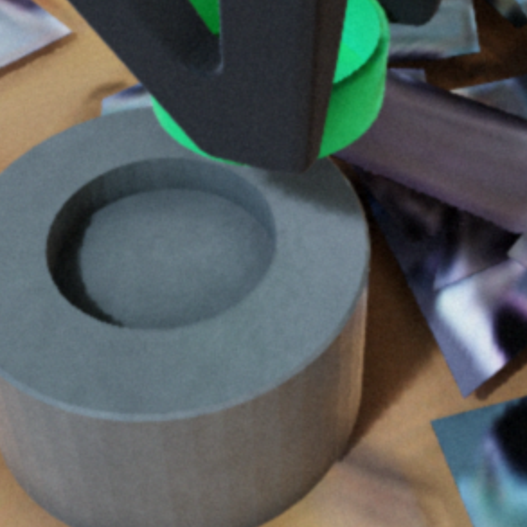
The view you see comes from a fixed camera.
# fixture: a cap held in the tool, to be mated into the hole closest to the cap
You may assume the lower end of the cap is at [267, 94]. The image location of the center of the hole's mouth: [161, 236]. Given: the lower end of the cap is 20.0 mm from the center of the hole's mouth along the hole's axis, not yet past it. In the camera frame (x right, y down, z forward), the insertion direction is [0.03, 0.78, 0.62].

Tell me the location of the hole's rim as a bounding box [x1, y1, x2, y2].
[46, 157, 276, 329]
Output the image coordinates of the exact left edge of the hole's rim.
[45, 245]
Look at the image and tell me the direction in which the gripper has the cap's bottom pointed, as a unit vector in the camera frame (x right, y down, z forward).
[0.03, 0.78, 0.62]
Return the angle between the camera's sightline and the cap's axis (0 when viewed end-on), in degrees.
50.4
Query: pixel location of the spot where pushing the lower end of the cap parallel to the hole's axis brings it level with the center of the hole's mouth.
[269, 204]
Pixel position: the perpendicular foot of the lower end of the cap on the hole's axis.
[148, 125]
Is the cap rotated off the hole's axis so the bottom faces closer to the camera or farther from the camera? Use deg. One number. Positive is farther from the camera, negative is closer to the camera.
-0.1
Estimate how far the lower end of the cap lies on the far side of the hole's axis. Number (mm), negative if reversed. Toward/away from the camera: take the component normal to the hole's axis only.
+4.5
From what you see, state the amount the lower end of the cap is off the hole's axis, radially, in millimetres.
15.8
